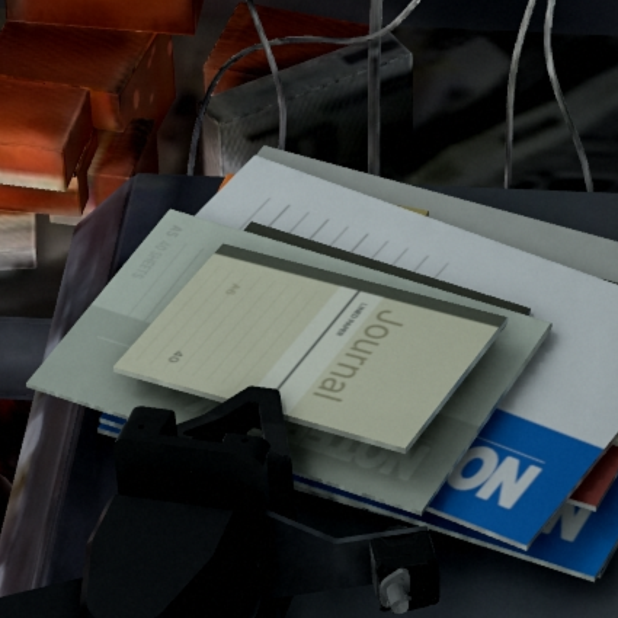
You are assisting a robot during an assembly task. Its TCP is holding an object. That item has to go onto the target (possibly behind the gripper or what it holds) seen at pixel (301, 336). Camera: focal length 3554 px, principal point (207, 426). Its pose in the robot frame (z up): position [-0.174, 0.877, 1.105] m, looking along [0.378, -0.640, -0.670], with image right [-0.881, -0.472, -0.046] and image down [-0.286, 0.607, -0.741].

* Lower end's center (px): (311, 347)
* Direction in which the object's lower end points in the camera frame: [0.08, 0.78, 0.62]
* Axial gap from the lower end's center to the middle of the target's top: 13.7 mm
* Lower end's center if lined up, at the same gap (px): (300, 313)
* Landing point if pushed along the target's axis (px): (312, 370)
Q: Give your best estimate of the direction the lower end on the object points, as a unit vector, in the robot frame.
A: [-0.06, 0.04, -1.00]
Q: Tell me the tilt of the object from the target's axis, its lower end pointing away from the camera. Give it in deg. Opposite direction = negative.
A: -4
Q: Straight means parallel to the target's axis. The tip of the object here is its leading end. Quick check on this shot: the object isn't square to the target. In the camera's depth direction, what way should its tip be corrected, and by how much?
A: Away from the camera, 4°
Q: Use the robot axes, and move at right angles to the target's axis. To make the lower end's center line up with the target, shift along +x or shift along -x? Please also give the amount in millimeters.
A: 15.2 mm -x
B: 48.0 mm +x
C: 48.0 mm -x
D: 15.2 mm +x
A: D
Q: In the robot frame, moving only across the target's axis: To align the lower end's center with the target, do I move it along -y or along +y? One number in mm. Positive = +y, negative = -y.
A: -18.7
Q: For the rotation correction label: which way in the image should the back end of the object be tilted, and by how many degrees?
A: Right, 2°
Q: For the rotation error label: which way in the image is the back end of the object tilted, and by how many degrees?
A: Left, 2°
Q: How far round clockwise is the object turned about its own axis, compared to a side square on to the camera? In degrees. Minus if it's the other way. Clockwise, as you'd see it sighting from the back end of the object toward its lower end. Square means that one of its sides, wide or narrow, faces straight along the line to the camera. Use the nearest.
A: 30
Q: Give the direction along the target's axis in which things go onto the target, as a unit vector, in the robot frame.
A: [0.00, 0.00, -1.00]
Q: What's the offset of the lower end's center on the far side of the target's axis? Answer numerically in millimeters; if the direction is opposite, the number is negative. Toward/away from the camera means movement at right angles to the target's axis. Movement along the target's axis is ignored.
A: -23.7
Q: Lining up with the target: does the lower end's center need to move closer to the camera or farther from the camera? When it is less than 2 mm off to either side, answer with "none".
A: Farther
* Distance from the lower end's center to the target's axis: 24.1 mm
